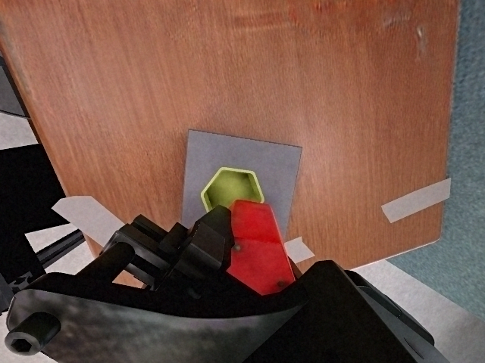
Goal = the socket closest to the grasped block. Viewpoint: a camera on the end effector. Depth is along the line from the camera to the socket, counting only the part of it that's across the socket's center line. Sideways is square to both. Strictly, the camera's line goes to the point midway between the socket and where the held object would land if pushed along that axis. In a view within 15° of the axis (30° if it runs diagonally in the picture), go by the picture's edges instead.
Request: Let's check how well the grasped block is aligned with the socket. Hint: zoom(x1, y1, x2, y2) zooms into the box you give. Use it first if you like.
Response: zoom(120, 120, 310, 310)
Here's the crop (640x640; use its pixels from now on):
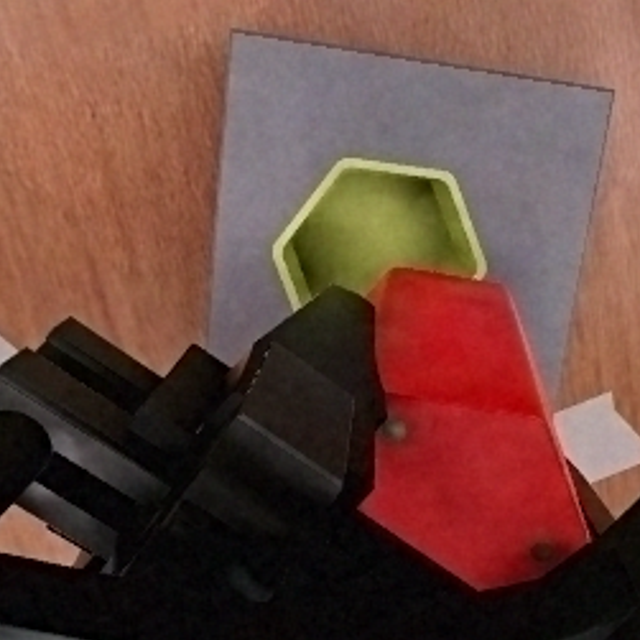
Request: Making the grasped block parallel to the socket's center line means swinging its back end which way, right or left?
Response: right
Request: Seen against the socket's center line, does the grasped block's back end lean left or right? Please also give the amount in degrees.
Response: 14 degrees left
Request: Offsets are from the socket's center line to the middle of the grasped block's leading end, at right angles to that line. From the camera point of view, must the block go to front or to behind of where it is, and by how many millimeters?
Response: To front, 18.1 mm
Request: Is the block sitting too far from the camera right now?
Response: Yes
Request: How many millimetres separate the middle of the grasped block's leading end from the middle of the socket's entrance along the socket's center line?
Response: 16.9 mm
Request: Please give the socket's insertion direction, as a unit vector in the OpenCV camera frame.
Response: [-0.18, -0.18, 0.97]
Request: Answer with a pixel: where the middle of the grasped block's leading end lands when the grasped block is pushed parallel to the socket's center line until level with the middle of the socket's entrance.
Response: (413, 328)
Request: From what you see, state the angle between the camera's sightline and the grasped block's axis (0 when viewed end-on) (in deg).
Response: 33
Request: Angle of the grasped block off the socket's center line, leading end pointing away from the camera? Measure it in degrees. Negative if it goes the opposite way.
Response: -1
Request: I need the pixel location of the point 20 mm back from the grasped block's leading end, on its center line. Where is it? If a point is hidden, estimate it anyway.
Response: (427, 428)
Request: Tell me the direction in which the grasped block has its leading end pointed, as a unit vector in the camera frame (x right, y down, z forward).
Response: [0.04, -0.28, 0.96]
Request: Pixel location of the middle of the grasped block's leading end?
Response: (428, 361)
